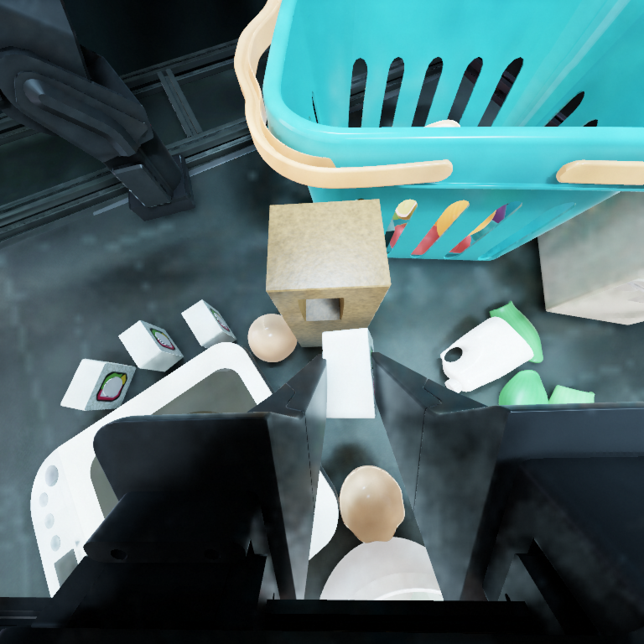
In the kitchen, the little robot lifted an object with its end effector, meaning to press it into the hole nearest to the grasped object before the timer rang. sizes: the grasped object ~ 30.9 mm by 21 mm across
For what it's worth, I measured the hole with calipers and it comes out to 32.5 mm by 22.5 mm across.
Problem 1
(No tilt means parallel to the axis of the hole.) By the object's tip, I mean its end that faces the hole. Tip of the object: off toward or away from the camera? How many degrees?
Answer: Toward, 3°

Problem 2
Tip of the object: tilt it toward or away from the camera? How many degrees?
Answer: Away, 3°

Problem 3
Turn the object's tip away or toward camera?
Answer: away

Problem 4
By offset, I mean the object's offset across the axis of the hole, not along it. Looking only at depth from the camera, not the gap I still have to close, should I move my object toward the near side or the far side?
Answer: Toward the far side.

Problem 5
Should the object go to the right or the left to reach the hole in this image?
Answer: The left

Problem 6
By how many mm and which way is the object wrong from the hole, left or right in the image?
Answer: 13.5 mm right
